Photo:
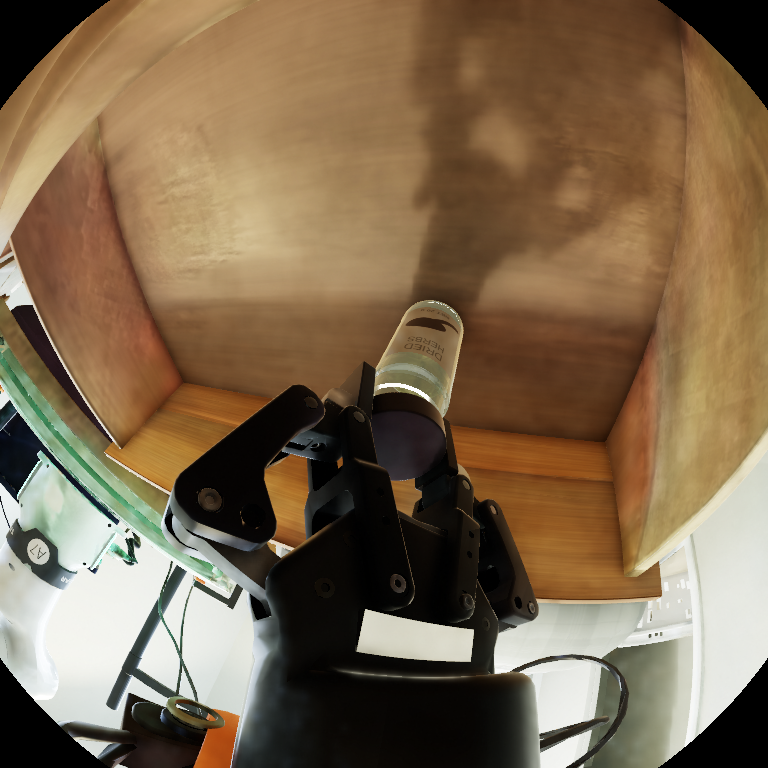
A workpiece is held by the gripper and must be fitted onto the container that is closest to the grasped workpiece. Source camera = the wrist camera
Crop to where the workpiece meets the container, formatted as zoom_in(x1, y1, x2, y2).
zoom_in(350, 360, 500, 510)
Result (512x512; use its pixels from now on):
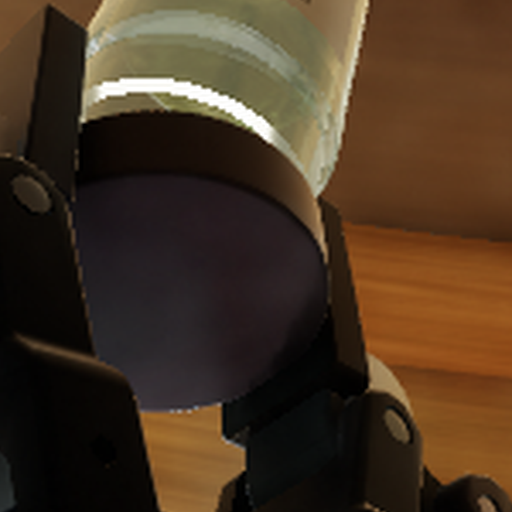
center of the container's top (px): (174, 189)
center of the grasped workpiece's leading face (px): (156, 241)
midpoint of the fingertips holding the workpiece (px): (155, 144)
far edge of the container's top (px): (144, 271)
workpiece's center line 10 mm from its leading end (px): (156, 295)
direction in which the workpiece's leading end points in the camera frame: [0.03, -0.57, 0.82]
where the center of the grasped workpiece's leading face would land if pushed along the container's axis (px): (172, 196)
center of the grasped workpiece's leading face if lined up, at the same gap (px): (157, 234)
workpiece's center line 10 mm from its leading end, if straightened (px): (135, 298)
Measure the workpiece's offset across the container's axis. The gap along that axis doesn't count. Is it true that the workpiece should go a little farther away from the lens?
No
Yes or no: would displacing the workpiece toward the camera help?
Yes
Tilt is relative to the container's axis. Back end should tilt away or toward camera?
away
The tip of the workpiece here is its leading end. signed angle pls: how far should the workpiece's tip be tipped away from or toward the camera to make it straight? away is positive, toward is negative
-9.1°
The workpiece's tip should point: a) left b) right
b
